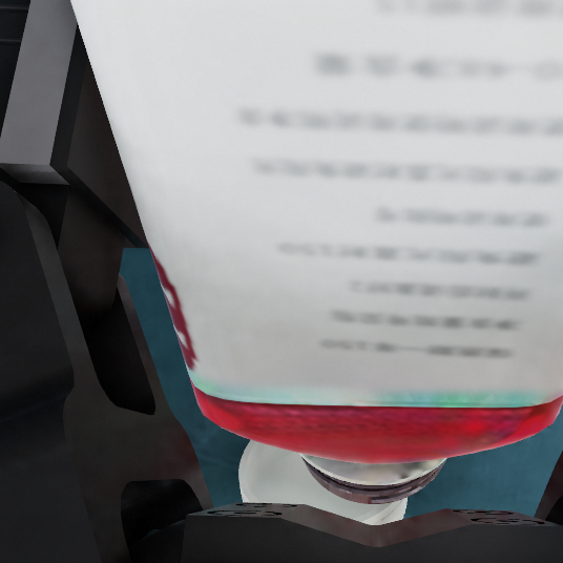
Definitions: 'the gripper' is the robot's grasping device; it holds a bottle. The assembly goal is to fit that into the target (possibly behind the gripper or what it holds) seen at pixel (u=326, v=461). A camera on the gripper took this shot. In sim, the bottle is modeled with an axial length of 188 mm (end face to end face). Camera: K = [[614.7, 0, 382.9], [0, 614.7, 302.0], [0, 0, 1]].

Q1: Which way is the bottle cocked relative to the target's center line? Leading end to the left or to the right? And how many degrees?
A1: 1 degree right
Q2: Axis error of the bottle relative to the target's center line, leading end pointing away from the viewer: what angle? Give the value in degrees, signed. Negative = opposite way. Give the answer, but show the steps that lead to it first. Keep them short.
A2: If it were straight, the bottle would be seen about 47° from end-on
It's seen about 33° from end-on
Its tail end leans 47 - 33 = 14° toward the viewer, so its leading end points away from the viewer
So: 14
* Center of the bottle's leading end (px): x=373, y=436
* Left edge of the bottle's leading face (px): x=300, y=436
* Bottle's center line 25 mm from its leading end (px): x=375, y=369
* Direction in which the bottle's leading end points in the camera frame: [-0.03, 0.71, 0.70]
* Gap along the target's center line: 9.0 mm
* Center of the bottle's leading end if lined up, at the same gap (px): x=326, y=433
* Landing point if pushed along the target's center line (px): x=371, y=464
